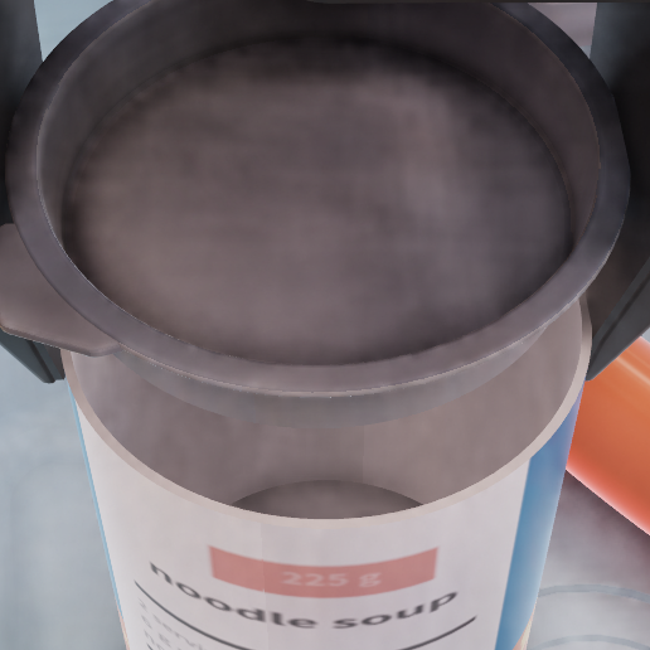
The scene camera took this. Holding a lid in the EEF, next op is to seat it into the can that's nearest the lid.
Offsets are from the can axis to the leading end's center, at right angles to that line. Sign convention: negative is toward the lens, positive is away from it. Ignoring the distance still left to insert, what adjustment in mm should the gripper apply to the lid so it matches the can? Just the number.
-5.1
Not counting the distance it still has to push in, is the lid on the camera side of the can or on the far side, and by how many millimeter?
On the far side, 5.1 mm.
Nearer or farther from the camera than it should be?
farther
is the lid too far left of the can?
yes
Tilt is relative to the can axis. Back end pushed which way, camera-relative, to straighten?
Away from the camera.
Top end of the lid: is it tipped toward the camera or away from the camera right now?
toward
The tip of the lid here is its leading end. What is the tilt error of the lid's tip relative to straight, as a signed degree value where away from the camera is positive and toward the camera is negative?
+5°
